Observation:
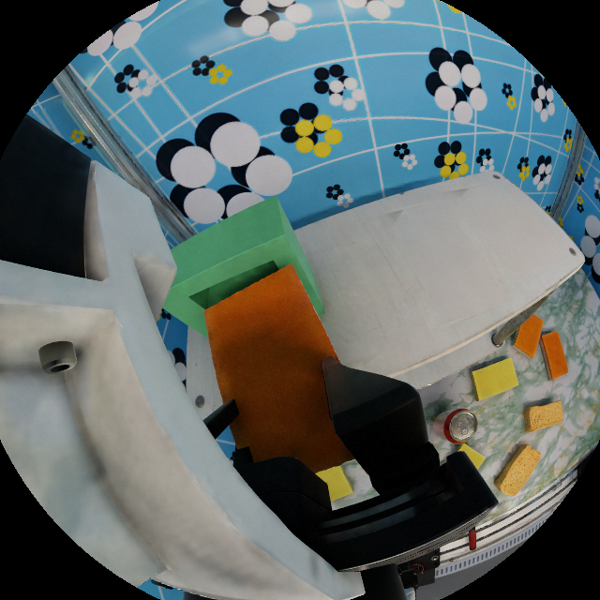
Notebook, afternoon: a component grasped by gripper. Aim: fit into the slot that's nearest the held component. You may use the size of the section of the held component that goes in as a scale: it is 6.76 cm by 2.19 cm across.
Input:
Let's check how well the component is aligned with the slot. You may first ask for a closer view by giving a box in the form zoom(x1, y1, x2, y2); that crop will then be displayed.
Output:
zoom(70, 210, 380, 520)
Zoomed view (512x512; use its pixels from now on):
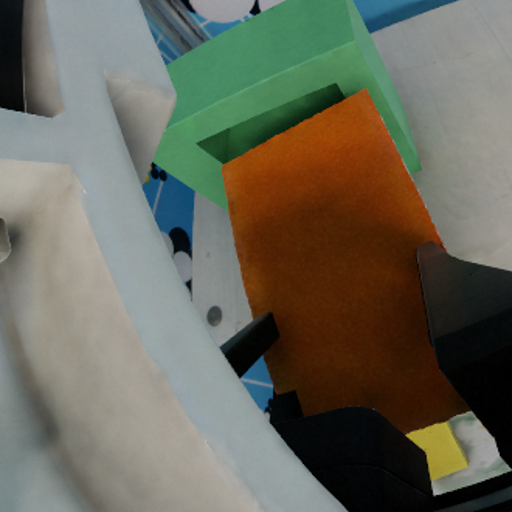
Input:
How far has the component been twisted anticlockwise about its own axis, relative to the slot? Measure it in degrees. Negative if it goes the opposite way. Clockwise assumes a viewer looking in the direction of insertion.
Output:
-1
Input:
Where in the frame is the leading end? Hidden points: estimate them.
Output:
(300, 139)
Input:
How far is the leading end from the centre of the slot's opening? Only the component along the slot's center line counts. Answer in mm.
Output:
7.2 mm
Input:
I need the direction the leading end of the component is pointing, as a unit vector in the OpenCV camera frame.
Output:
[-0.36, -0.80, 0.49]
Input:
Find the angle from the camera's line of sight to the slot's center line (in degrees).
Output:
50
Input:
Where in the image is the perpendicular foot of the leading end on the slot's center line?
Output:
(273, 143)
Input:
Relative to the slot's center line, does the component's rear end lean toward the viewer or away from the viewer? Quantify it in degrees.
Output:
2° away
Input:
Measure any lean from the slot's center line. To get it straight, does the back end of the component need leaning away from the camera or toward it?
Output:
Toward the camera
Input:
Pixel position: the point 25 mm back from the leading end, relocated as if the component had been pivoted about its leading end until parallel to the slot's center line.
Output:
(304, 192)
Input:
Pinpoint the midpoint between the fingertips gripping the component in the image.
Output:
(354, 287)
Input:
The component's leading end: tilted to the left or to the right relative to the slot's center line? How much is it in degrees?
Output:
11° left
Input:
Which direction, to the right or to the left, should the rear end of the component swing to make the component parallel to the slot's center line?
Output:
left
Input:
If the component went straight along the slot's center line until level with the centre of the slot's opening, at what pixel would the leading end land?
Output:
(299, 126)
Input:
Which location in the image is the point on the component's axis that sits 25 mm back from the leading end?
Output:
(317, 192)
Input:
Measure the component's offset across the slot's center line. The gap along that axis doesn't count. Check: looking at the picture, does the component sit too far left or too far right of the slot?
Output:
Too far right
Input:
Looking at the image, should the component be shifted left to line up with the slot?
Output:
Yes
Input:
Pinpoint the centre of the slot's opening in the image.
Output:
(273, 130)
